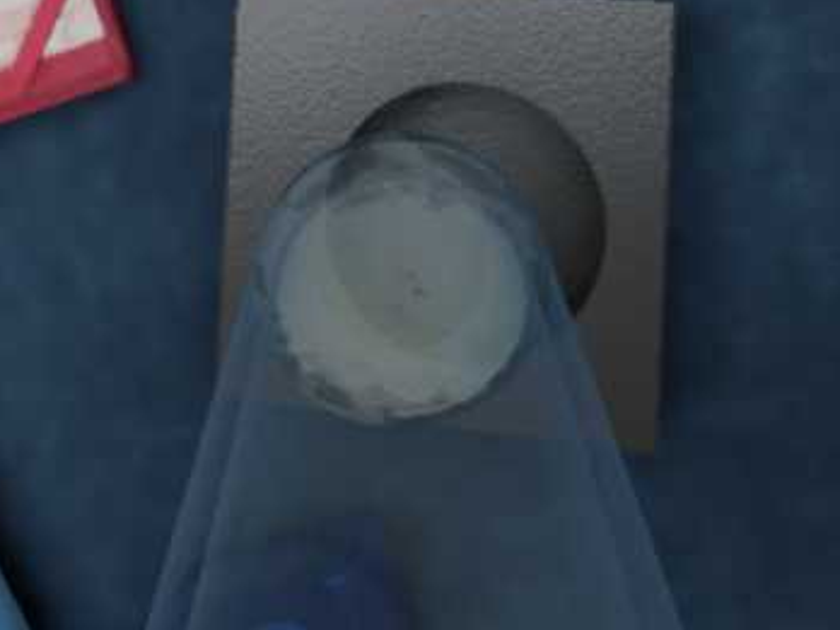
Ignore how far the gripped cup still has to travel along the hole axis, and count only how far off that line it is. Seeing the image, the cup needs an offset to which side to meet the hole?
The right
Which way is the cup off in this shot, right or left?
It's off to the left.
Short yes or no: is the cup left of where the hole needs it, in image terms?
Yes
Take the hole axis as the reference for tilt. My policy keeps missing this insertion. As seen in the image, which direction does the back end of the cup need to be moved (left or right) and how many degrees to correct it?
Left, 12 degrees
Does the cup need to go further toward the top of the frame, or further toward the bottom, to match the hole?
Further toward the top
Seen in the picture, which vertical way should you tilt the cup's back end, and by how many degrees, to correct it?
Up, 8°
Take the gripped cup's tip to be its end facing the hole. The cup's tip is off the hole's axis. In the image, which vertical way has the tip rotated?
Up
